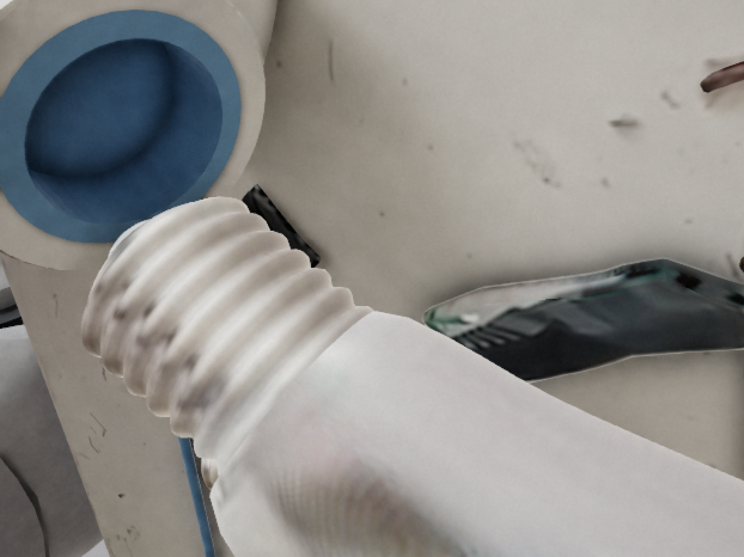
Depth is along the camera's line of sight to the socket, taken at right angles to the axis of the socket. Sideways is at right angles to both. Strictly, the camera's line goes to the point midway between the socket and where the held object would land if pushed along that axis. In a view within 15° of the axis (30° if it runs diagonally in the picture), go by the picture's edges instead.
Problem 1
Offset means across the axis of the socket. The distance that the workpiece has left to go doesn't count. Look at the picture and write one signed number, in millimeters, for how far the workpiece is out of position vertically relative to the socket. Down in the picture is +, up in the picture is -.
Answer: +10.3 mm
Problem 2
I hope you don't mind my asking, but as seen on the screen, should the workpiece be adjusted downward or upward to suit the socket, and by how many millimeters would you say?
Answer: Upward, 10.3 mm
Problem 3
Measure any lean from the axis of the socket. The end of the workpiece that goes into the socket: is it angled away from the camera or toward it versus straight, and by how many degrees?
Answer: Toward the camera, 13°
